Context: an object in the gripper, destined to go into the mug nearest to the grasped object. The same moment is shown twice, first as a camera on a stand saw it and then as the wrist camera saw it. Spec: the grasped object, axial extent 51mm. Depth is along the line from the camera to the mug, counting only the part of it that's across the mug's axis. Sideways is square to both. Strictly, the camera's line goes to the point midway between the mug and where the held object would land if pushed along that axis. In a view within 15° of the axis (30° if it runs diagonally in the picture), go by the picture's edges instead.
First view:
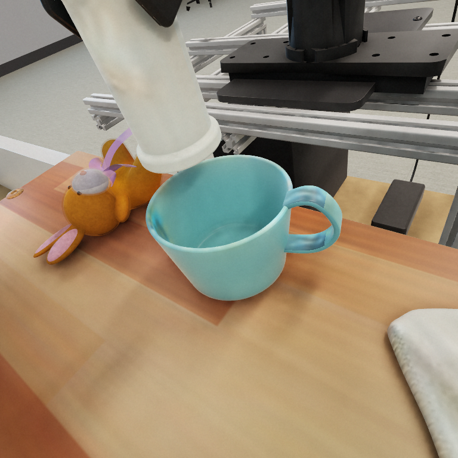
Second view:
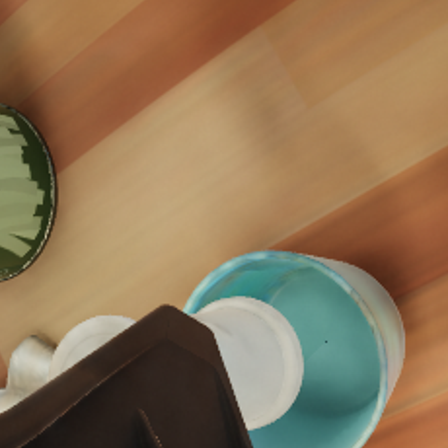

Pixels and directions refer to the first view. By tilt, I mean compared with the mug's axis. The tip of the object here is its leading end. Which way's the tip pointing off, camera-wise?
Away from the camera.
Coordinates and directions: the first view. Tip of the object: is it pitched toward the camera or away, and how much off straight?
Away, 2°
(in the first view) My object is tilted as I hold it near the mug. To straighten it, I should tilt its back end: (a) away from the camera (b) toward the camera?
a
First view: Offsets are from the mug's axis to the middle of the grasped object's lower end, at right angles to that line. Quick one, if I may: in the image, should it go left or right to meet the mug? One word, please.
right
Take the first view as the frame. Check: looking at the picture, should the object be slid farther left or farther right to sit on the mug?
Farther right
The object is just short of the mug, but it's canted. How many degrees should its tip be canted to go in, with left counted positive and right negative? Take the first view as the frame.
+3°
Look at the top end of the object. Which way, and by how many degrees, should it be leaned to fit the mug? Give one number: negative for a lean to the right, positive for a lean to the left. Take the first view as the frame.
-3°
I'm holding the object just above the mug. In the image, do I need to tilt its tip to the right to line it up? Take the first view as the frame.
No
